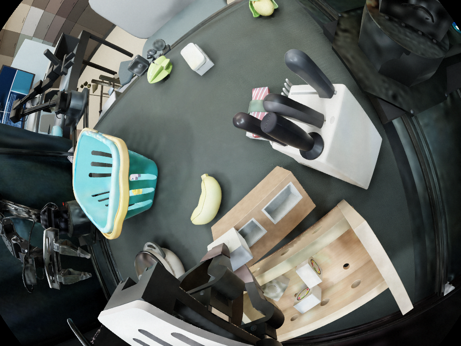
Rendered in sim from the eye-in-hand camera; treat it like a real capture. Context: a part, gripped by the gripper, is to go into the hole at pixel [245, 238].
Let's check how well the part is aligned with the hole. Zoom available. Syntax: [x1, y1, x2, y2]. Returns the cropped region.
[140, 180, 270, 310]
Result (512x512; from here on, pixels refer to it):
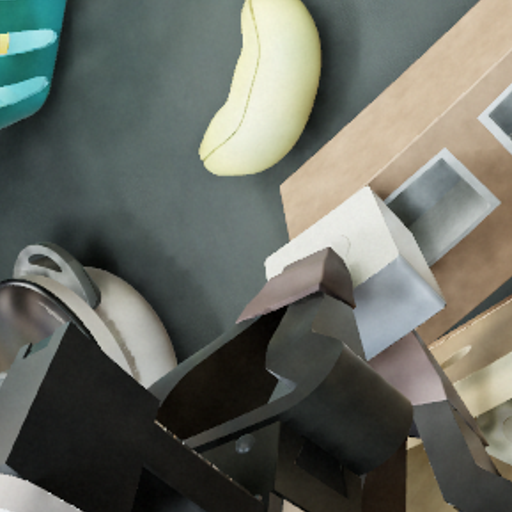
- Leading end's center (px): (338, 246)
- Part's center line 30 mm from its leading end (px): (357, 307)
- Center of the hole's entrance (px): (415, 228)
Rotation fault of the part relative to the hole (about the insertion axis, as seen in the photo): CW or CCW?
CW
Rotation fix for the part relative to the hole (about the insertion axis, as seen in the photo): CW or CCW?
CCW
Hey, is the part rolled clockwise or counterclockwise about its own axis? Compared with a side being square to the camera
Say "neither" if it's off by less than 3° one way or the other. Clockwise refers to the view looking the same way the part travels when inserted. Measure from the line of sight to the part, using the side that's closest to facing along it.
Counterclockwise
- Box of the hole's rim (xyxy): [336, 156, 492, 293]
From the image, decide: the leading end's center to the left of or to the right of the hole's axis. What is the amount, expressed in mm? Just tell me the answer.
Left, 22.8 mm
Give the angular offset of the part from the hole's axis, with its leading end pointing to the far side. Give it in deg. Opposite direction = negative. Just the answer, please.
0.4
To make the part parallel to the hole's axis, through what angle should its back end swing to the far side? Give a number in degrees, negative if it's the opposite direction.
0.4
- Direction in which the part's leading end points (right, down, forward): [-0.18, -0.19, 0.96]
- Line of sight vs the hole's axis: 34.9°
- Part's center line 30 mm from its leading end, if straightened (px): (357, 308)
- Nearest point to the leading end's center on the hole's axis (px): (418, 232)
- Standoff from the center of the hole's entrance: 2.7 mm
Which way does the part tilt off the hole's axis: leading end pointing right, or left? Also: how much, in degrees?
Left, 0.3°
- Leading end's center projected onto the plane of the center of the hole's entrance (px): (336, 241)
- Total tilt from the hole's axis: 0.6°
